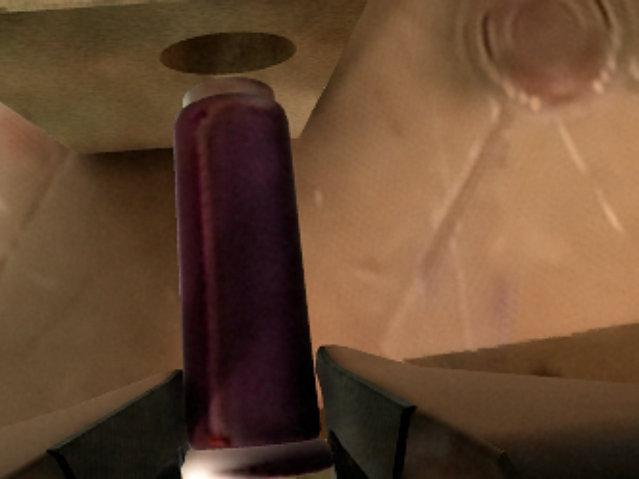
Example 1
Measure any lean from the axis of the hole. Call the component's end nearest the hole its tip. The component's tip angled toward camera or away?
away
